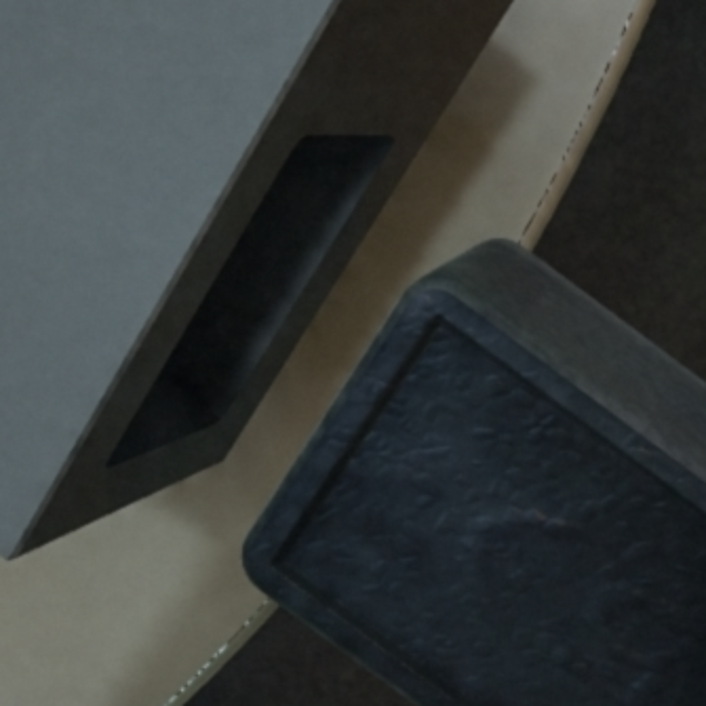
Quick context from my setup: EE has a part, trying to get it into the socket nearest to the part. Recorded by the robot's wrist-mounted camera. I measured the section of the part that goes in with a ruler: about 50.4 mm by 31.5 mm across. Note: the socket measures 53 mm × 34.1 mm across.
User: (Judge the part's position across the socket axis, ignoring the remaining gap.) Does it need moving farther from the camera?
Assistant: Yes.
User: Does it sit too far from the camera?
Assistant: No.
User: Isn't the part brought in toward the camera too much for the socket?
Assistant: Yes
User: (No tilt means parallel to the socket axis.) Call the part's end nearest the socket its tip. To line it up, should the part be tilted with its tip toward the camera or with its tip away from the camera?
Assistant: Tilt it 3.5° with its tip away from the camera.
